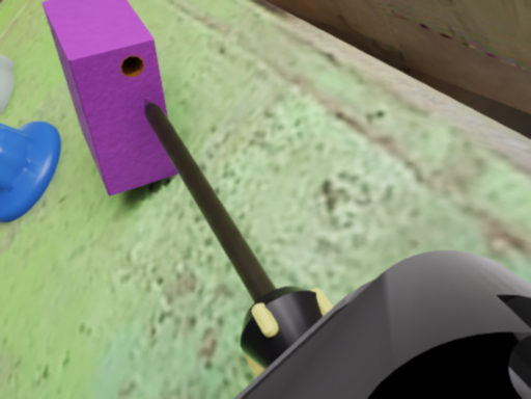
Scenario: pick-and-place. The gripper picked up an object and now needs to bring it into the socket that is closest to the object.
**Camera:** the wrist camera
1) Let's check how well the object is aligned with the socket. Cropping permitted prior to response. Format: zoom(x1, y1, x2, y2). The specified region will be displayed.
zoom(50, 50, 190, 190)
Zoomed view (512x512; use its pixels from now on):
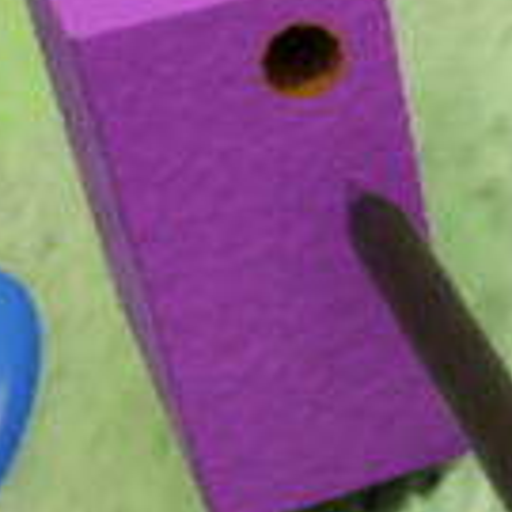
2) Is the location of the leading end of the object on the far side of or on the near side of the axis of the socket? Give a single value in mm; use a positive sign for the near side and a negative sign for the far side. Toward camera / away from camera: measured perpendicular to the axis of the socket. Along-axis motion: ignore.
-8
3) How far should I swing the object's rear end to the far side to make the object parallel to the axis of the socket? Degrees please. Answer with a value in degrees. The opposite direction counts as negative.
1
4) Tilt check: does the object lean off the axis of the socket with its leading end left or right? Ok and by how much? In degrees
left, 1°
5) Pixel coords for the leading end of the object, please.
(345, 175)
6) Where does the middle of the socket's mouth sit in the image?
(302, 60)
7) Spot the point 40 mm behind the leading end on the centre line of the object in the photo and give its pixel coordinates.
(497, 424)
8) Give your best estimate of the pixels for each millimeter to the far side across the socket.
9.9
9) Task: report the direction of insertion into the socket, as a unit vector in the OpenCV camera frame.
[-0.43, -0.62, 0.66]
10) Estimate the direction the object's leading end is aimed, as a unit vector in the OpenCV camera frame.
[-0.44, -0.60, 0.67]
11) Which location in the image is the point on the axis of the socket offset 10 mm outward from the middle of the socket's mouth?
(334, 114)
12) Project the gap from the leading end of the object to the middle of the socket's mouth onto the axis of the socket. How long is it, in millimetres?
7 mm
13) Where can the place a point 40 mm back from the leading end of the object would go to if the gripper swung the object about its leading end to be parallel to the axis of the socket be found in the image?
(496, 432)
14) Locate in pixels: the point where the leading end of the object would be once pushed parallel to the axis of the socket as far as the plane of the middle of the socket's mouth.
(323, 137)
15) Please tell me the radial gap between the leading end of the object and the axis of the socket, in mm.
8 mm
